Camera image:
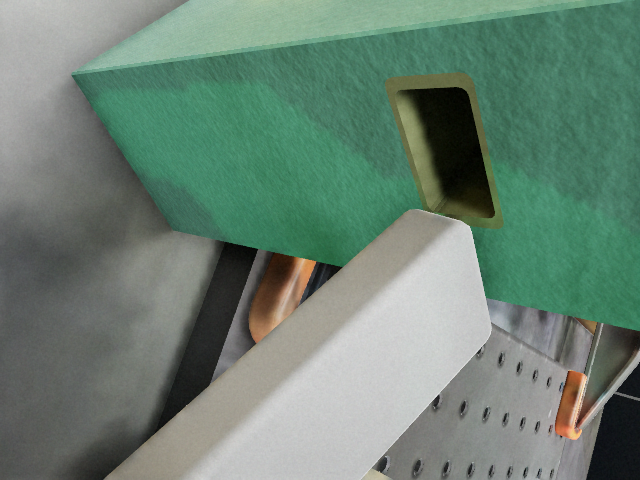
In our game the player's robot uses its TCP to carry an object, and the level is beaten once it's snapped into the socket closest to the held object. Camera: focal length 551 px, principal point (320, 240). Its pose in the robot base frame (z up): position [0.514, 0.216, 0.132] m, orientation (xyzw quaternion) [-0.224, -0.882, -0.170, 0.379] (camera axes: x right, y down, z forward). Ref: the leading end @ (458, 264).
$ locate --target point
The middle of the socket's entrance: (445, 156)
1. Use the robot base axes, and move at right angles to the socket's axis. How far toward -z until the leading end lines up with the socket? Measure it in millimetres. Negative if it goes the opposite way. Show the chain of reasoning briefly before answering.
Move to the right ≈ -8.1 mm, along [-0.10, 0.62, 0.78]
Move away from the viewer ≈ -3.1 mm, along [-0.12, 0.77, -0.63]
z: -8.1 × 0.78 + -3.1 × -0.63 = -4.4 mm
=> 4.4
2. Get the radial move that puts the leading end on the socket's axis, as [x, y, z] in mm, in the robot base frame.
[1.1, -7.4, -4.4]
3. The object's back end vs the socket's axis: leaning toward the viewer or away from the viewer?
away
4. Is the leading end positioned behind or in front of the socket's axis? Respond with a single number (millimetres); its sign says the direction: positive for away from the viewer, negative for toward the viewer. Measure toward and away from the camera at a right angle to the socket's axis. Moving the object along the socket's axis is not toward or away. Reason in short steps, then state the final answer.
Leading end at (458, 264), socket at (445, 156)
Gap along the axis ≈ 9.4 mm
Pushed straight in, it lands at (493, 211)
Its miss has a component of 19.1 px away from the viewer
Scale that way ≈ 6.15 px/mm
Offset = 19.1 / 6.15 = 3.1 mm
=> 3.1
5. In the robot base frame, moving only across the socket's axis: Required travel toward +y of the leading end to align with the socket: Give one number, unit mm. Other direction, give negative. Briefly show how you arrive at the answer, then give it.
Move to the right ≈ -8.1 mm, along [-0.10, 0.62, 0.78]
Move away from the viewer ≈ -3.1 mm, along [-0.12, 0.77, -0.63]
y: -8.1 × 0.62 + -3.1 × 0.77 = -7.4 mm
=> -7.4
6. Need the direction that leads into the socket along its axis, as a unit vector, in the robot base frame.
[-0.99, -0.15, 0.00]
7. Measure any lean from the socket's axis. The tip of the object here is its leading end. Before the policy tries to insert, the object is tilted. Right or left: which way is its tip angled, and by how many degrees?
Right, 10 degrees
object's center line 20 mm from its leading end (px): (329, 390)
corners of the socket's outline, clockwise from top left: (392, 90), (466, 86), (496, 219), (429, 211)
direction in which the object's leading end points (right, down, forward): [0.72, -0.59, 0.37]
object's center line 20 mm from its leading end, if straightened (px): (363, 410)
